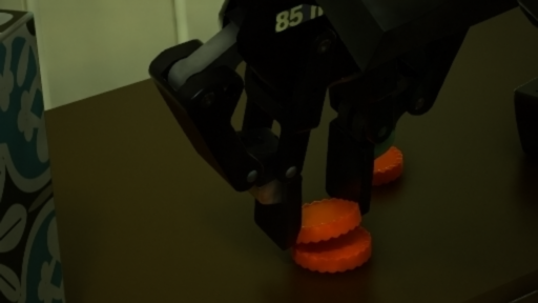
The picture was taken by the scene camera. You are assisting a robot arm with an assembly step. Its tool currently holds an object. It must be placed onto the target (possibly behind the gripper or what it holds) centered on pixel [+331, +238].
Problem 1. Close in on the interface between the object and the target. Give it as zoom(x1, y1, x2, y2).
zoom(220, 113, 410, 303)
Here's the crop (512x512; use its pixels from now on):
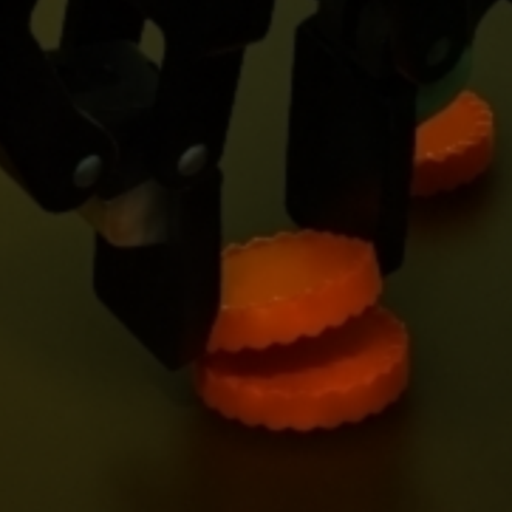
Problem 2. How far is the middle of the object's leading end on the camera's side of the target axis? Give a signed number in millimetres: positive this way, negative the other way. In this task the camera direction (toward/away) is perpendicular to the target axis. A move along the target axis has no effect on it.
0.8
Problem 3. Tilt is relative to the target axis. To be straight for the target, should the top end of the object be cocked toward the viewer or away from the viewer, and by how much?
Toward the viewer, 9°
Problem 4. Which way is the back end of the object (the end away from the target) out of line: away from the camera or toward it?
Away from the camera
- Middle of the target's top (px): [299, 338]
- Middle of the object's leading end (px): [277, 311]
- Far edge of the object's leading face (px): [279, 275]
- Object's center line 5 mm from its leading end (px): [269, 279]
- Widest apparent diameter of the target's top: 215 px
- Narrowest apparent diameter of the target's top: 104 px
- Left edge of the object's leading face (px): [172, 334]
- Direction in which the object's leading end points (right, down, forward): [0.24, 0.93, 0.27]
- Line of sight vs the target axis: 61°
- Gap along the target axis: 5.2 mm
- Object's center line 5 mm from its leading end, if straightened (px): [276, 281]
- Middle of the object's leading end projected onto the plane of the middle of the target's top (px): [278, 342]
